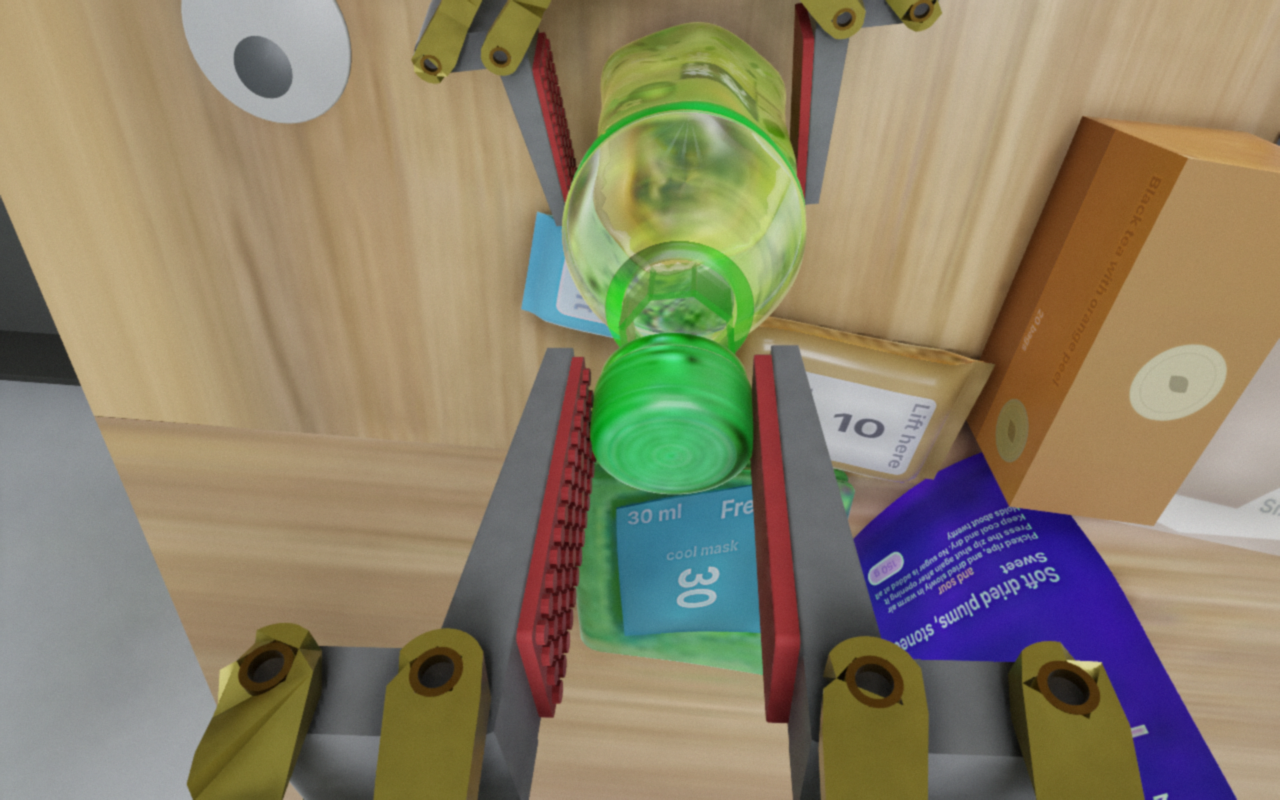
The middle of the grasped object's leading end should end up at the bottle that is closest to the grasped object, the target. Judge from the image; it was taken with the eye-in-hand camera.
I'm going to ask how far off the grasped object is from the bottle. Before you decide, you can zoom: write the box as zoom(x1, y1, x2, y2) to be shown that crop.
zoom(540, 250, 810, 520)
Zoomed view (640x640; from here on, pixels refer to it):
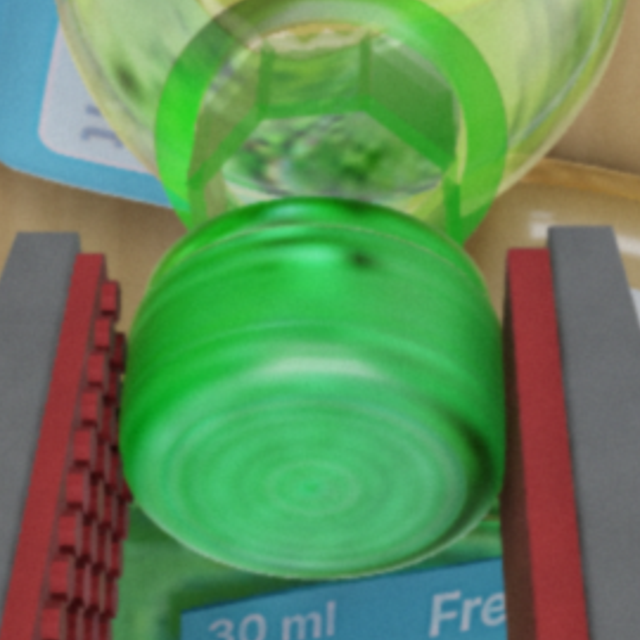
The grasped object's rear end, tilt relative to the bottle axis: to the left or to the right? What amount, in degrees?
right, 1°
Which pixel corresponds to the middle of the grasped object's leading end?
[316, 314]
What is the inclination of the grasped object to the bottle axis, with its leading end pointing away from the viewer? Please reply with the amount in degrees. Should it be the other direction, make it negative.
-17
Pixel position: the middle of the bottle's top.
[325, 221]
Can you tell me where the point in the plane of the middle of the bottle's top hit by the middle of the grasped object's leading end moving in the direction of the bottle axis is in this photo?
[320, 243]
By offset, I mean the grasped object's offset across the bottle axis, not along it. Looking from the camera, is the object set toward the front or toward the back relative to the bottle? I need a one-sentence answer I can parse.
It is set toward the back.
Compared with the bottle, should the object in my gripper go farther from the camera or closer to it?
It should go closer to the camera.
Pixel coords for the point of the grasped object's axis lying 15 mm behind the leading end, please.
[312, 465]
